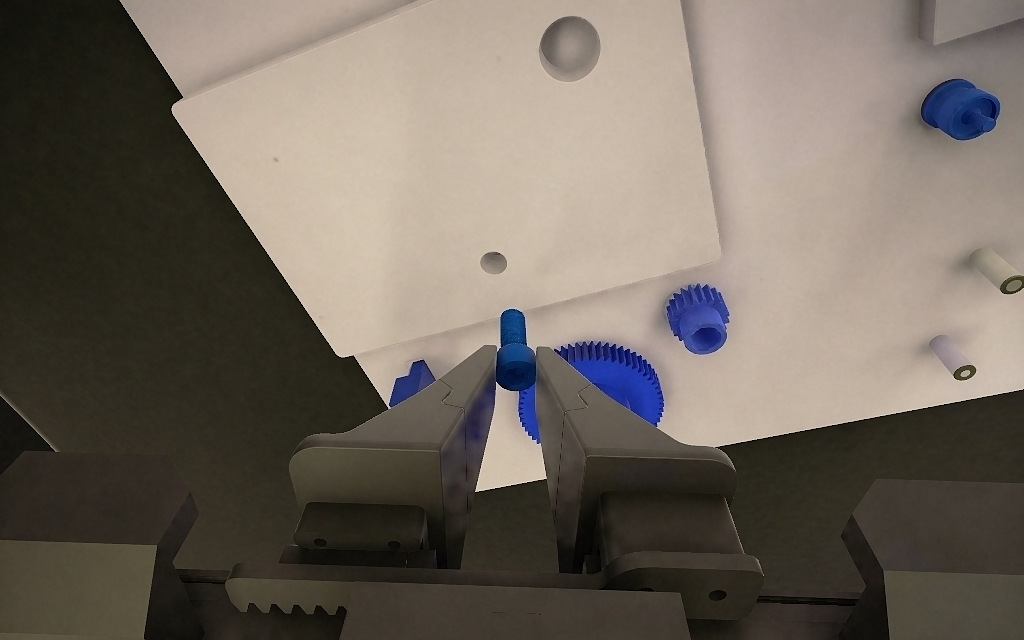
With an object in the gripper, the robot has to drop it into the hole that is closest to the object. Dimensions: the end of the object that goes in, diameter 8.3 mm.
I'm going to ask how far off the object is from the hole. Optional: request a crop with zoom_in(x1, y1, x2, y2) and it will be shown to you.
zoom_in(430, 230, 600, 400)
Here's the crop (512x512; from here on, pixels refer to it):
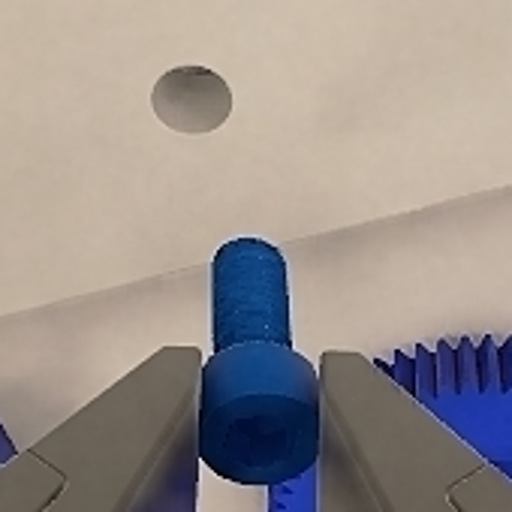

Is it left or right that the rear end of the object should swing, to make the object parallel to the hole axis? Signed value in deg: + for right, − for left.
-4

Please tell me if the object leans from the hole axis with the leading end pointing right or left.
left

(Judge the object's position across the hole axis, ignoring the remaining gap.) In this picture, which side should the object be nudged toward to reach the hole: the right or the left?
It should be nudged toward the left.

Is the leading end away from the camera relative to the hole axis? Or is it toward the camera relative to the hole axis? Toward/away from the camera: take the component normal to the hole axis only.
away
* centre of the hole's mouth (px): (191, 101)
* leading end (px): (249, 266)
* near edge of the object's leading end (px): (252, 235)
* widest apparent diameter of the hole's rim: 79 px
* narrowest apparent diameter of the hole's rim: 67 px
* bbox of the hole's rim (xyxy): [153, 67, 230, 134]
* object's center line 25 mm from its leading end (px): (257, 419)
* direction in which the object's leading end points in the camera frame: [-0.03, -0.61, 0.79]
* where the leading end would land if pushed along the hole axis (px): (256, 158)
